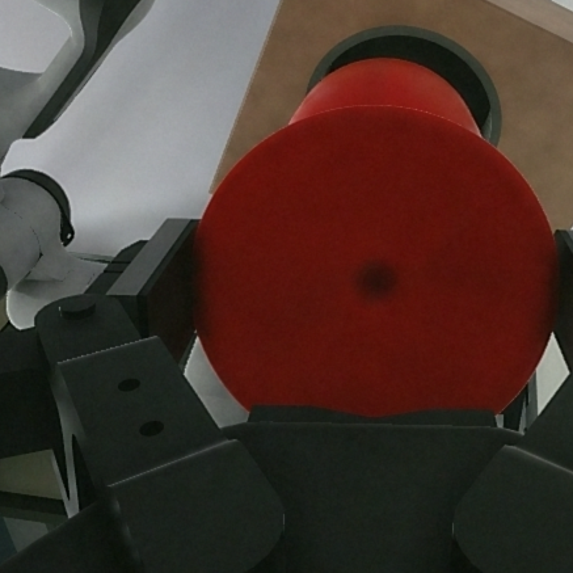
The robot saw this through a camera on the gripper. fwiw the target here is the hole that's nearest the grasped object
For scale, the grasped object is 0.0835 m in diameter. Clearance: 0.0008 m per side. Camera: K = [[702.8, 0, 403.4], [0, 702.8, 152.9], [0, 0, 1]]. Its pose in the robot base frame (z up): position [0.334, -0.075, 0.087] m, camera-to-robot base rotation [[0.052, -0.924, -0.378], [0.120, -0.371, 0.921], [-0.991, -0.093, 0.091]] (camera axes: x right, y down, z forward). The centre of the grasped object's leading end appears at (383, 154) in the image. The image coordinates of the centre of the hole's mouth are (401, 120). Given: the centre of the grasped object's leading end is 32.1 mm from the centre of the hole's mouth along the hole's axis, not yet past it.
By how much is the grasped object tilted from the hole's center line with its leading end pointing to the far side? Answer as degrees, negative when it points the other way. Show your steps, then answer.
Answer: If it were straight, the grasped object would be seen about 31° from end-on
It's seen about 10° from end-on
Its rear end leans 31 - 10 = 21° to the near side, so its leading end points to the far side
Answer: 21
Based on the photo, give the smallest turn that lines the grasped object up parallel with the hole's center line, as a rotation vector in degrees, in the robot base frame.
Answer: [-7, 1, -21]
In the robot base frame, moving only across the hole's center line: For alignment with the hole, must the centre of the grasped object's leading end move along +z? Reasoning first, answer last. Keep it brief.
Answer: Move right ≈ 3.5 mm, along [-0.22, 0.03, -0.98]
Move to the far side ≈ -1.5 mm, along [-0.97, 0.14, 0.22]
z: 3.5 × -0.98 + -1.5 × 0.22 = -3.8 mm
Answer: No
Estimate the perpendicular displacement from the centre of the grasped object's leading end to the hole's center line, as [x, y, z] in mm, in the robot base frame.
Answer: [0.7, -0.1, -3.7]
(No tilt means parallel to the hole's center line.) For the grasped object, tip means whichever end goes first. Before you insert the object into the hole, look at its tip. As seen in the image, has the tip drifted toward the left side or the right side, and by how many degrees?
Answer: The left side, 2 degrees
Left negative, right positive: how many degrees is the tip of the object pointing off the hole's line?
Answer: -2°
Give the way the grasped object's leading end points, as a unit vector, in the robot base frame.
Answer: [-0.22, 0.97, 0.12]
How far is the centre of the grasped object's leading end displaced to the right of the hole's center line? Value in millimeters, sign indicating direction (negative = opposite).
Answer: -3.5
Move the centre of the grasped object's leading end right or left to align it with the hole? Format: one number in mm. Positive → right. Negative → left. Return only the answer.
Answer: 3.5
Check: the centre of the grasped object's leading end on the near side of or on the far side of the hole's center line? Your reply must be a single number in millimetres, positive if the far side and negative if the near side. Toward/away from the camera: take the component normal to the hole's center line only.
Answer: 1.5
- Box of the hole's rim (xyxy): [314, 35, 491, 195]
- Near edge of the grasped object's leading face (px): (408, 61)
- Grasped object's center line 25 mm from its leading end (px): (383, 164)
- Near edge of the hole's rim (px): (425, 39)
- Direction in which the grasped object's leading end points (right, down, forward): [-0.02, -0.16, 0.99]
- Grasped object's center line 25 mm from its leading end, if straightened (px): (374, 185)
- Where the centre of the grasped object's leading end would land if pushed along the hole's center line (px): (393, 120)
